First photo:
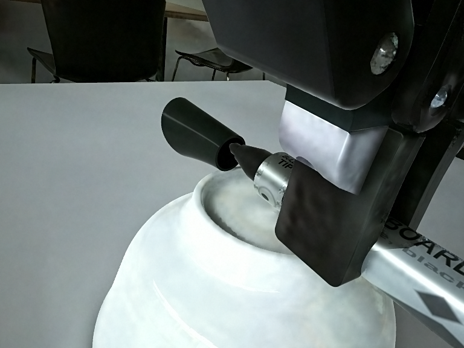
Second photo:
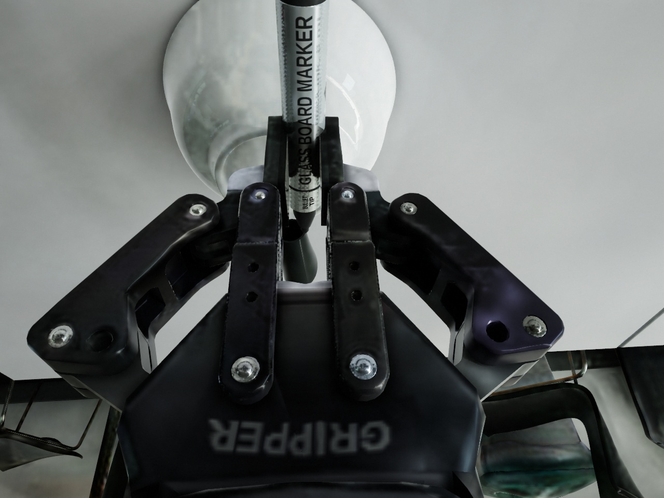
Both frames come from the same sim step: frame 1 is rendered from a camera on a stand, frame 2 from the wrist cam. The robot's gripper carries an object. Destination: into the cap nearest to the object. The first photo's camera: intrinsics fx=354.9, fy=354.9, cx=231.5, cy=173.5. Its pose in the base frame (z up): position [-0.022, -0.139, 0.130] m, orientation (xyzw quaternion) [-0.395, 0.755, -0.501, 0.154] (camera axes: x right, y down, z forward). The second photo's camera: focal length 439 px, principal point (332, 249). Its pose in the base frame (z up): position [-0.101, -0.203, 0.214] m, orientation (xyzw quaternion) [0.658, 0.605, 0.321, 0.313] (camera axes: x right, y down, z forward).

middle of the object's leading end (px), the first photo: (230, 145)
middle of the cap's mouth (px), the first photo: (230, 153)
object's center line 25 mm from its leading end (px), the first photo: (276, 176)
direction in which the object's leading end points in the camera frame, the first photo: [-0.56, -0.44, 0.70]
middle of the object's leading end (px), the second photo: (305, 232)
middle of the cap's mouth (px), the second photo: (290, 230)
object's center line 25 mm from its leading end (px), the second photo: (304, 197)
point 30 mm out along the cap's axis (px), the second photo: (281, 187)
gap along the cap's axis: 0.0070 m
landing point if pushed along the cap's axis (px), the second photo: (306, 241)
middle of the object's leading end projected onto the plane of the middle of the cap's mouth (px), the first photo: (218, 137)
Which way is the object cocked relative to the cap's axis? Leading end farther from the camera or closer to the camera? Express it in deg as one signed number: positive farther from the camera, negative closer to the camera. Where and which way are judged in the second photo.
3
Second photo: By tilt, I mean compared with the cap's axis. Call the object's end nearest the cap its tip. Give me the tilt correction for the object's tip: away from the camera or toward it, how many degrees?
Toward the camera, 3°
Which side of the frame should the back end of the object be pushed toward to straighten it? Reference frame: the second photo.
Left
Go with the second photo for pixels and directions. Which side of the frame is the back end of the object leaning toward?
Right
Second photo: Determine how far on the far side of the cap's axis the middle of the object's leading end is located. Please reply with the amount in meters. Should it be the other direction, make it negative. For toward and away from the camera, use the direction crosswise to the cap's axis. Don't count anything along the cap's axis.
-0.0091
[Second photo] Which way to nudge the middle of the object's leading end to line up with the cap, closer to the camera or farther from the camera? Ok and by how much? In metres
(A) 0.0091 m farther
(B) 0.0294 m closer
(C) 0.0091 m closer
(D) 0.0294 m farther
A
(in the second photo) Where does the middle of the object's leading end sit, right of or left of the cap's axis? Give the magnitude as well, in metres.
0.0067 m right
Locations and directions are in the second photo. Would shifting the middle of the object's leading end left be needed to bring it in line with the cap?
yes
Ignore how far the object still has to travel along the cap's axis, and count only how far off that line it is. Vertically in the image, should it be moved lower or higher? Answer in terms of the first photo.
Lower
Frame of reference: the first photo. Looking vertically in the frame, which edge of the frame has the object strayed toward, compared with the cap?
The top edge
